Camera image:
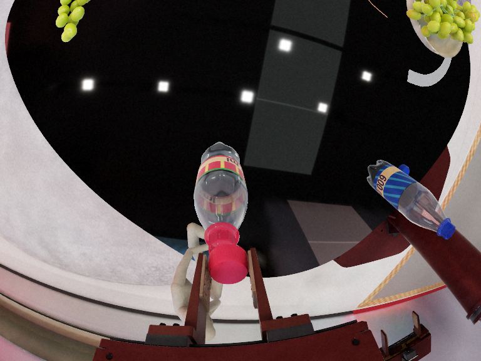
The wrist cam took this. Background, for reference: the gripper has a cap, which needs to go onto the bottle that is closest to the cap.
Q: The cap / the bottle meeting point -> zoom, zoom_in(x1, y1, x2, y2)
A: zoom_in(180, 220, 280, 320)
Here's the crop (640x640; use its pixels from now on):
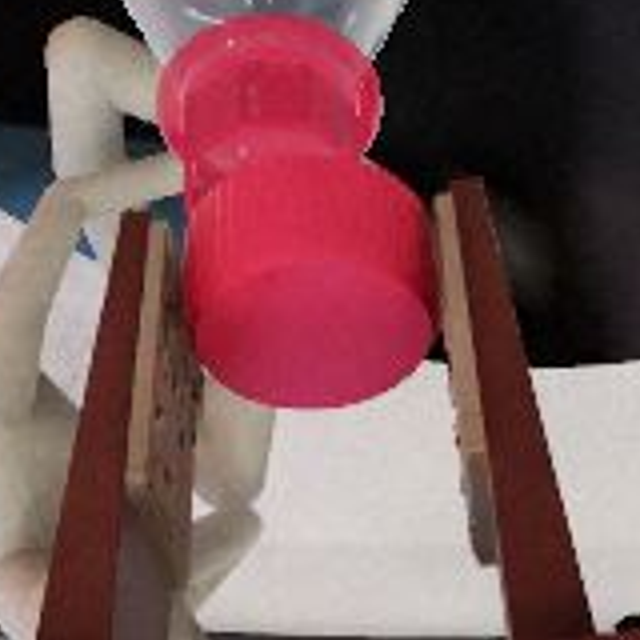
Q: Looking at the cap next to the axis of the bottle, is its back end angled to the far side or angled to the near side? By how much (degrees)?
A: 1.1° to the far side
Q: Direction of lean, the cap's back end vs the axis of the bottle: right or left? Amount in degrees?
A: 0.3° left
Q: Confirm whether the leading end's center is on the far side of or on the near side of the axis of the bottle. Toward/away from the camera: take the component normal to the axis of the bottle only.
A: near side
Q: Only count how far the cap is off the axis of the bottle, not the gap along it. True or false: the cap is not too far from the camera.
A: True
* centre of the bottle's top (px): (271, 187)
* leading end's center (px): (308, 242)
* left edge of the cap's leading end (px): (184, 246)
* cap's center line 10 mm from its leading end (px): (311, 302)
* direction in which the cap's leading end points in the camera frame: [-0.08, -0.45, 0.89]
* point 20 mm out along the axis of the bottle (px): (275, 297)
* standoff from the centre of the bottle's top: 14.0 mm
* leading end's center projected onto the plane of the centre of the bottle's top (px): (304, 167)
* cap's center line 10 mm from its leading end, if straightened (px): (312, 301)
